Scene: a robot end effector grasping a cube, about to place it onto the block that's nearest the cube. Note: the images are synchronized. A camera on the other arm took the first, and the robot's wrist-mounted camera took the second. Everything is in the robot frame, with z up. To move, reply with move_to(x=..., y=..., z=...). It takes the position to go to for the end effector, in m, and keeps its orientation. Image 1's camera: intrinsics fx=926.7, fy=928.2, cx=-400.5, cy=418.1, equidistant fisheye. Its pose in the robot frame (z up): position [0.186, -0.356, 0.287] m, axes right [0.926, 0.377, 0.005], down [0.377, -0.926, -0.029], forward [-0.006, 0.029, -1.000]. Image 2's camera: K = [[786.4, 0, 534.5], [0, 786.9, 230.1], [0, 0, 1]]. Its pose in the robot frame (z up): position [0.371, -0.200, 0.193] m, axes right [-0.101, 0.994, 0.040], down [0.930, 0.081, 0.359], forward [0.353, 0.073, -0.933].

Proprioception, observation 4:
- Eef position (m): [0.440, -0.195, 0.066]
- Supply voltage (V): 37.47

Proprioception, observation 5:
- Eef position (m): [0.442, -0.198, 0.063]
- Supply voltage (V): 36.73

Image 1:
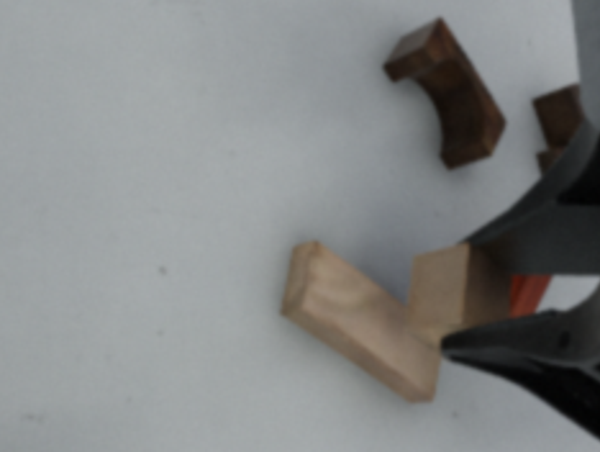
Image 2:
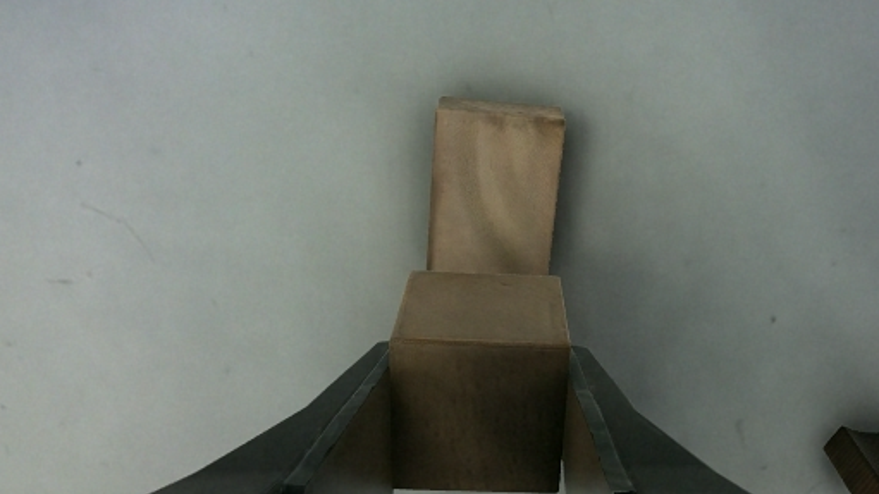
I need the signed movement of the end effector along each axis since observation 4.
[0.002, -0.003, -0.003]

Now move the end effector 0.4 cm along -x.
move_to(x=0.438, y=-0.198, z=0.063)
